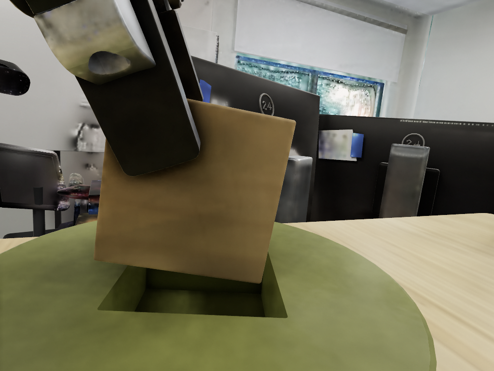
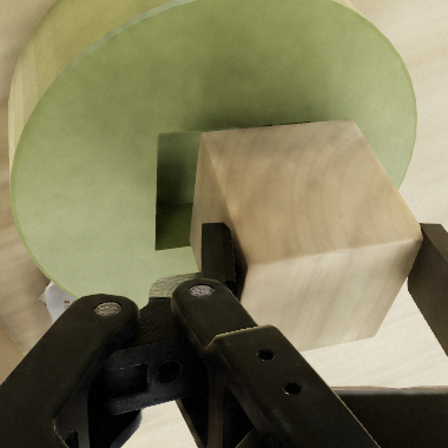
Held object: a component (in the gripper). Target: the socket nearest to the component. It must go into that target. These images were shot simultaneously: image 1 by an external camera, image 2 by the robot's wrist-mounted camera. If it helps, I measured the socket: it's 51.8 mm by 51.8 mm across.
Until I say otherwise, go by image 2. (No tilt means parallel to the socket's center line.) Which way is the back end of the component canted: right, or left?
It's canted left.

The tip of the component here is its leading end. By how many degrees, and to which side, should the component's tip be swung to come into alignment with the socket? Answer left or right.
3 degrees, left

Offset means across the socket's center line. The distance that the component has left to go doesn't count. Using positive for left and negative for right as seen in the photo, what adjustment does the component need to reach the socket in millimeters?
+13 mm

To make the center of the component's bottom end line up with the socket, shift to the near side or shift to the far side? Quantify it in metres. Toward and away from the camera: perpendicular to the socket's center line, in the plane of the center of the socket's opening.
0.001 m to the far side

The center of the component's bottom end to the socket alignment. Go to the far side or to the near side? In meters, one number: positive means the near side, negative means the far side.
-0.001

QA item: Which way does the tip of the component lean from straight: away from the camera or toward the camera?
The tip leans 5° toward the camera.

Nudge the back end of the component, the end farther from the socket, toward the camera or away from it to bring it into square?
Toward the camera
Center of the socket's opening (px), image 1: (202, 269)
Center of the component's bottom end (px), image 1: (188, 241)
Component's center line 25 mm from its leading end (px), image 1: (199, 178)
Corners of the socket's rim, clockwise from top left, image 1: (147, 238), (266, 245), (288, 318), (96, 310)
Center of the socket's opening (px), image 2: (229, 188)
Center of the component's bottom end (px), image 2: (266, 181)
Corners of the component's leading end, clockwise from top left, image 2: (199, 131), (353, 117), (319, 221), (188, 239)
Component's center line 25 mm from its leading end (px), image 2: (291, 237)
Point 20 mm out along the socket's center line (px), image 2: (246, 227)
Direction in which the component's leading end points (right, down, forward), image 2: [-0.27, -0.71, 0.65]
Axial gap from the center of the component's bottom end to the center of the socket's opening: 0.006 m
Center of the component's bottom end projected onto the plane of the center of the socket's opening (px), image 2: (261, 171)
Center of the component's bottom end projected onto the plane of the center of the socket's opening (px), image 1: (188, 255)

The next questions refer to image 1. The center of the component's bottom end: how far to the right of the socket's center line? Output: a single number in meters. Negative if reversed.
-0.006

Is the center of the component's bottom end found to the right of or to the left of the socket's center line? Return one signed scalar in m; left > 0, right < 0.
0.006
